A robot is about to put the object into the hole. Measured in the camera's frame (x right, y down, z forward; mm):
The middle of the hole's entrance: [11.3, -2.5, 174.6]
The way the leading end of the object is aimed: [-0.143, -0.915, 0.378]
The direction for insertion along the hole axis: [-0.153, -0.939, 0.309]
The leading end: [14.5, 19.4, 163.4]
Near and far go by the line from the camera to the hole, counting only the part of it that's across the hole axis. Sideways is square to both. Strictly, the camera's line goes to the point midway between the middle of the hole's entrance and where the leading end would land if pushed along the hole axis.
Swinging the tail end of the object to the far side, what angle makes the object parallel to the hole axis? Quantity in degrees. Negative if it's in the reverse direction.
4.2

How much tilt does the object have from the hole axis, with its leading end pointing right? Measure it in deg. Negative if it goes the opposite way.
0.0

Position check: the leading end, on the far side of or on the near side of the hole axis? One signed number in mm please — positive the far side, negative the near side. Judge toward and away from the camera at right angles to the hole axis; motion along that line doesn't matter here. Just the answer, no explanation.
-4
